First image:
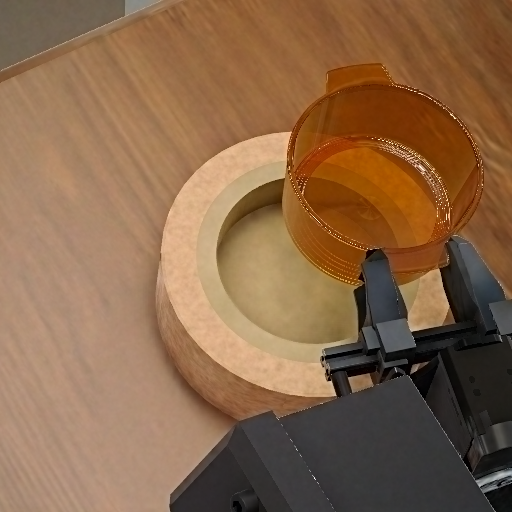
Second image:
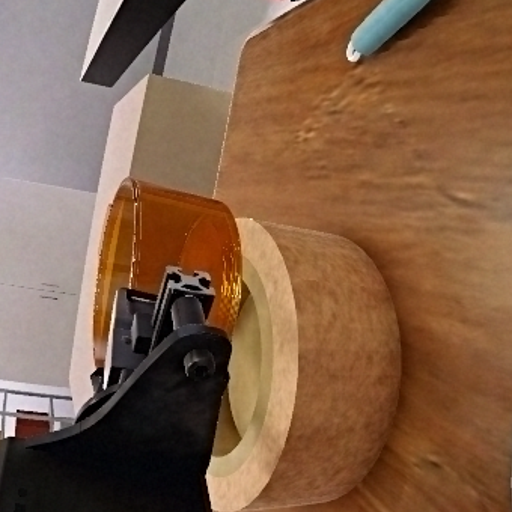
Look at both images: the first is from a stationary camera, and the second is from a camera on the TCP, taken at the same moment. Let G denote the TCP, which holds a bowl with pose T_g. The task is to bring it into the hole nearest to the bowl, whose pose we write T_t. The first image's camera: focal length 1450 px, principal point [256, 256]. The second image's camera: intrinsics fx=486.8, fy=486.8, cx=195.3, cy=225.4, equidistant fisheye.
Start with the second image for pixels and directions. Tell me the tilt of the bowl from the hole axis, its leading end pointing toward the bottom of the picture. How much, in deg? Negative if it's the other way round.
0

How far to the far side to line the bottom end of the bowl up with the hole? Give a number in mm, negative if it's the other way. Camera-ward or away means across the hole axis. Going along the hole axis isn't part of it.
6.2

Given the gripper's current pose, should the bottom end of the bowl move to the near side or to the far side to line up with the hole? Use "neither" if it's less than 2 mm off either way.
far side

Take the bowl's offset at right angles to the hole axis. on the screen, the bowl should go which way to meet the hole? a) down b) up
a

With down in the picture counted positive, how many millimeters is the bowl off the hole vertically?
-31.3 mm

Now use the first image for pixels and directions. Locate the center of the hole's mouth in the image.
[309, 257]

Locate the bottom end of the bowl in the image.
[369, 210]

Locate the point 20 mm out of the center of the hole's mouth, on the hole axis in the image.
[316, 237]

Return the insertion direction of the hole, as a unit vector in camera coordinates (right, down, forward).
[-0.12, 0.44, 0.89]

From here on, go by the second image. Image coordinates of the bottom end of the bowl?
[203, 291]

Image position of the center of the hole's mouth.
[216, 364]

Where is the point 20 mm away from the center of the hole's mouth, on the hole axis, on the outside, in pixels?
[173, 361]

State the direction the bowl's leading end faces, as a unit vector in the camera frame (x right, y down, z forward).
[0.94, 0.16, 0.31]

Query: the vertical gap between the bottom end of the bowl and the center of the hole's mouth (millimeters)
12.0

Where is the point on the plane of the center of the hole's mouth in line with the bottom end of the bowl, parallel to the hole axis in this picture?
[229, 294]

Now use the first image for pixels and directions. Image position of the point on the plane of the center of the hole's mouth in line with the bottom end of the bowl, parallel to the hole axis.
[364, 222]

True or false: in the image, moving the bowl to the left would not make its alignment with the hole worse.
True

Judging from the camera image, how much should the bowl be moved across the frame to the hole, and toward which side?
17.7 mm toward the left
